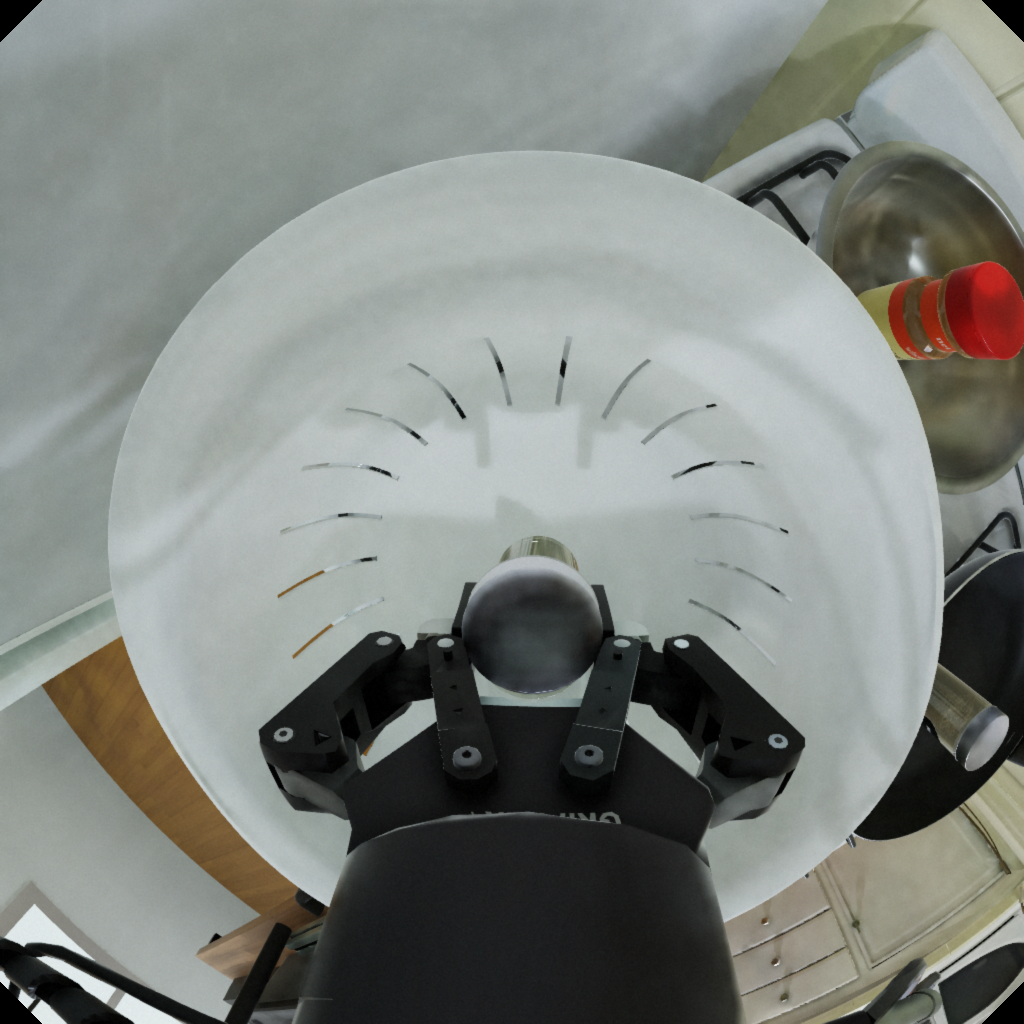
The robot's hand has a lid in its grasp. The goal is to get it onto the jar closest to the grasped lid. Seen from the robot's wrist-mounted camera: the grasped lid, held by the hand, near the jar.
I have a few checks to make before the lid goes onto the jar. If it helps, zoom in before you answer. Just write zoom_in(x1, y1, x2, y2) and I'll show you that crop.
zoom_in(360, 410, 690, 740)
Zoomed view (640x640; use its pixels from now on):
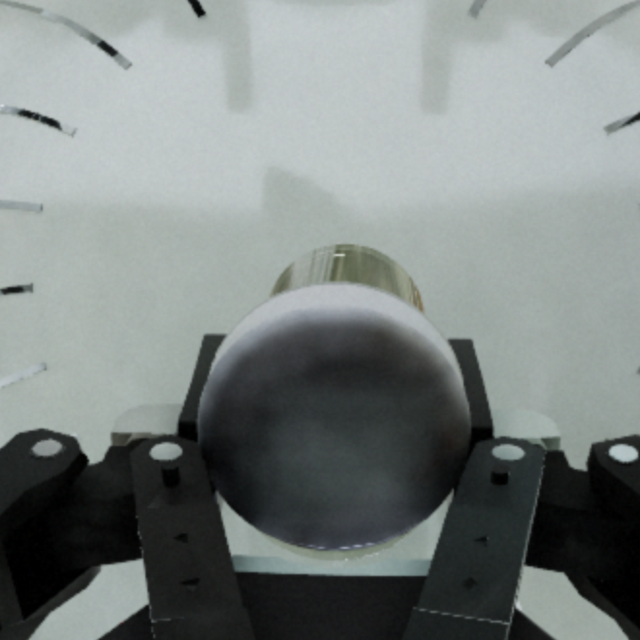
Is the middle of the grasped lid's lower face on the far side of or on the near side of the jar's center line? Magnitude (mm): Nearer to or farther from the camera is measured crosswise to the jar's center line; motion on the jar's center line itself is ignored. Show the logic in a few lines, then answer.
Leading end at (335, 404), jar at (334, 475)
Gap along the axis ≈ 3.5 mm
Pushed straight on, it lands at (335, 396)
Its miss has a component of 79.7 px to the near side
Scale that way ≈ 4.93 px/mm
Offset = 79.7 / 4.93 = 16.2 mm
So: 16.2 mm to the near side
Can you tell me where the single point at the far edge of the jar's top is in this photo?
(327, 562)
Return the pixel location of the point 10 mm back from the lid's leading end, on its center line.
(333, 428)
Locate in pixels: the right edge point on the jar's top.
(440, 481)
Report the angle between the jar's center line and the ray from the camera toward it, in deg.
29
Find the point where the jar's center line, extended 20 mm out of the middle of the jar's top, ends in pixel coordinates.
(330, 533)
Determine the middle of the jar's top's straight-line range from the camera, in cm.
17.2 cm
